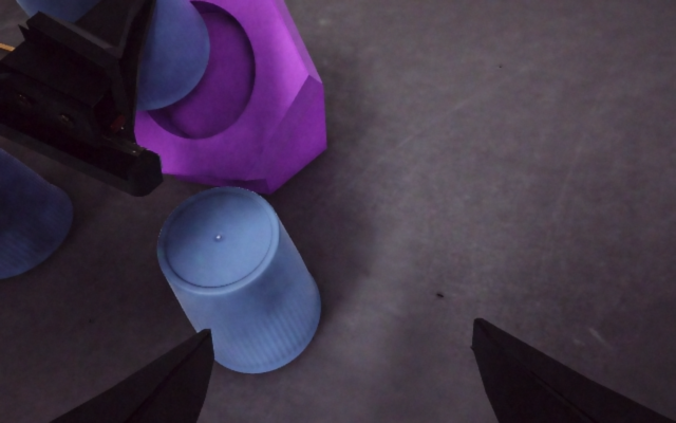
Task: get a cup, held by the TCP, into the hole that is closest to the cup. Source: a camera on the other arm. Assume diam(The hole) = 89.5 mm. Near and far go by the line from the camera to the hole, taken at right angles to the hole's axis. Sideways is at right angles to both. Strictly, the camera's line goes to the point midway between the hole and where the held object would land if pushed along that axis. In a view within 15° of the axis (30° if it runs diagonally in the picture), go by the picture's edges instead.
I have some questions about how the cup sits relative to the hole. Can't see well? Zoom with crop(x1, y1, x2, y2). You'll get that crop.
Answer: crop(30, 0, 320, 290)
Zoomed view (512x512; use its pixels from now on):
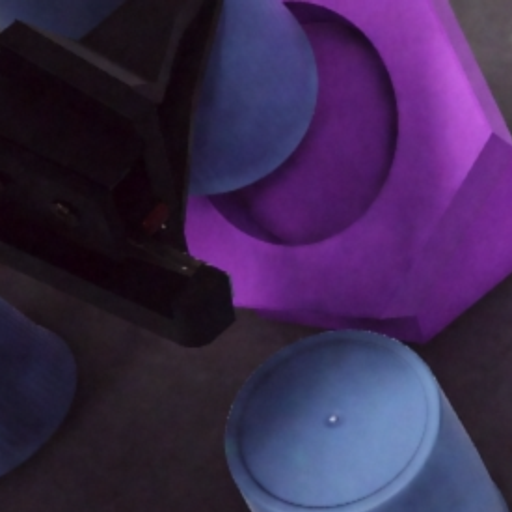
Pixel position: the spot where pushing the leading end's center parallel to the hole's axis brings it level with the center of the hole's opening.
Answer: (230, 95)
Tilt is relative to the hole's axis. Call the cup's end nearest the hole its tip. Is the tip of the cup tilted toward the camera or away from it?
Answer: away
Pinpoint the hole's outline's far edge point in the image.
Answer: (190, 88)
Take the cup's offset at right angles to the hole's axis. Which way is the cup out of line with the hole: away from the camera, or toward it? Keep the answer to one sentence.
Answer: It is out of line away from the camera.
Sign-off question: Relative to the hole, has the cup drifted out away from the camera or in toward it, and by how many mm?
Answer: Out away from the camera, 27.0 mm
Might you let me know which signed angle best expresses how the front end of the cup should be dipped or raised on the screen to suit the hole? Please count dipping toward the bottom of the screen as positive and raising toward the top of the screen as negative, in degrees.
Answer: -18°
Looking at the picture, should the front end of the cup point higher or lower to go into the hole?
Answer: higher
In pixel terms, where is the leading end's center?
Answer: (198, 82)
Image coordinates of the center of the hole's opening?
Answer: (288, 126)
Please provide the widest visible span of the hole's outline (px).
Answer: 245 px
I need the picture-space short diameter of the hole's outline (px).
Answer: 211 px
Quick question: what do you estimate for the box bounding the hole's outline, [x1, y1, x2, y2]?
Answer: [185, 1, 398, 245]
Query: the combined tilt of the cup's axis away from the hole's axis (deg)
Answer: 22°
